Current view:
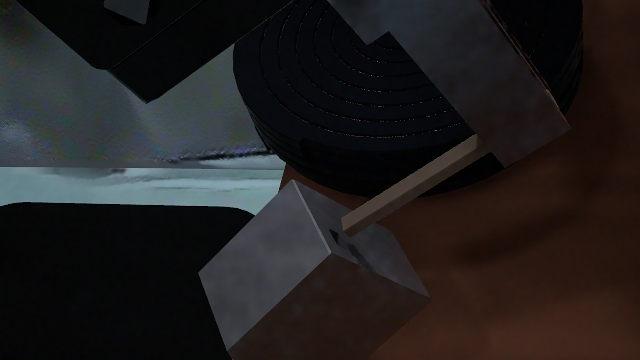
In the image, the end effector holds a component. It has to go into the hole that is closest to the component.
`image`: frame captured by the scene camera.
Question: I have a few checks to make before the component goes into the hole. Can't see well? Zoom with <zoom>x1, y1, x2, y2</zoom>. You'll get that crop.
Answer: <zoom>310, 140, 460, 290</zoom>
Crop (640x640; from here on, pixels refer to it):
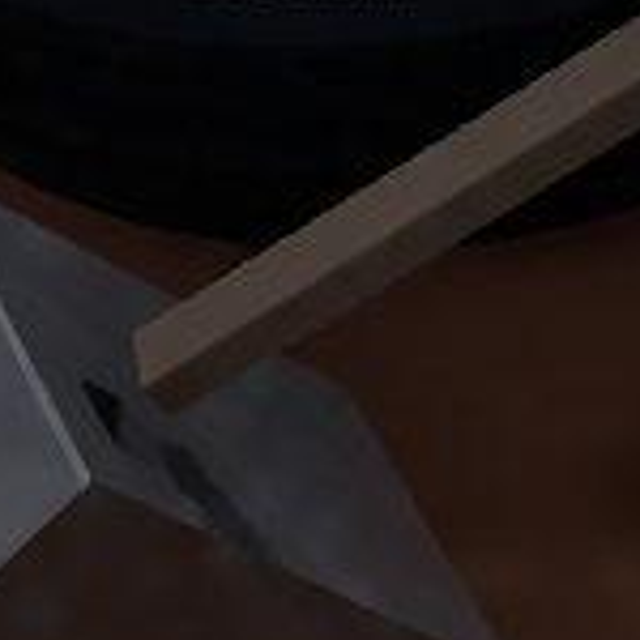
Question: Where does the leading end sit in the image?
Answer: (153, 375)
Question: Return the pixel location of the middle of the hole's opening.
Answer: (118, 423)
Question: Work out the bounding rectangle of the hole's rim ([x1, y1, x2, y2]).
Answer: [78, 377, 158, 469]
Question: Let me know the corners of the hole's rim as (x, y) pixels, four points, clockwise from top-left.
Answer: (78, 377), (120, 397), (158, 469), (116, 449)
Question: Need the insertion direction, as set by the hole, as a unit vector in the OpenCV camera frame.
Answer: [-0.68, 0.67, 0.29]
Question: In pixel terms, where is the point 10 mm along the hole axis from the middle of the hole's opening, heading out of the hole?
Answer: (244, 303)
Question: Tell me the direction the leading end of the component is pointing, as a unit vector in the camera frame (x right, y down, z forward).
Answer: [-0.79, 0.51, 0.34]
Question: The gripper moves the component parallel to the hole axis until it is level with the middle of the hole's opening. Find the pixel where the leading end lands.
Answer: (125, 401)
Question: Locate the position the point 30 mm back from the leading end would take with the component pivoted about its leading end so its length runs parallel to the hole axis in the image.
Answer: (539, 9)
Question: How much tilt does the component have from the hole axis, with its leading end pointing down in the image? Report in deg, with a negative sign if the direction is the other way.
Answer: -10.9
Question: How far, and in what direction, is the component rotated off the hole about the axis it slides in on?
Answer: 12.8 degrees clockwise
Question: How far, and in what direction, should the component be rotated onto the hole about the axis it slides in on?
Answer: 12.8 degrees counterclockwise
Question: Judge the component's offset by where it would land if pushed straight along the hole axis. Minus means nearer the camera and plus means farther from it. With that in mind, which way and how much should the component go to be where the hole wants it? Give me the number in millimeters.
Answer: -3.6 mm
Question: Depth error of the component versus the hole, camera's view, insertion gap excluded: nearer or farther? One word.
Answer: farther
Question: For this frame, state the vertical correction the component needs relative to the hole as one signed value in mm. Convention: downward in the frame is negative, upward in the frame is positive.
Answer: -0.6 mm
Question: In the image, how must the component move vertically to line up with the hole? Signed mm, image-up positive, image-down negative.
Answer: -0.6 mm
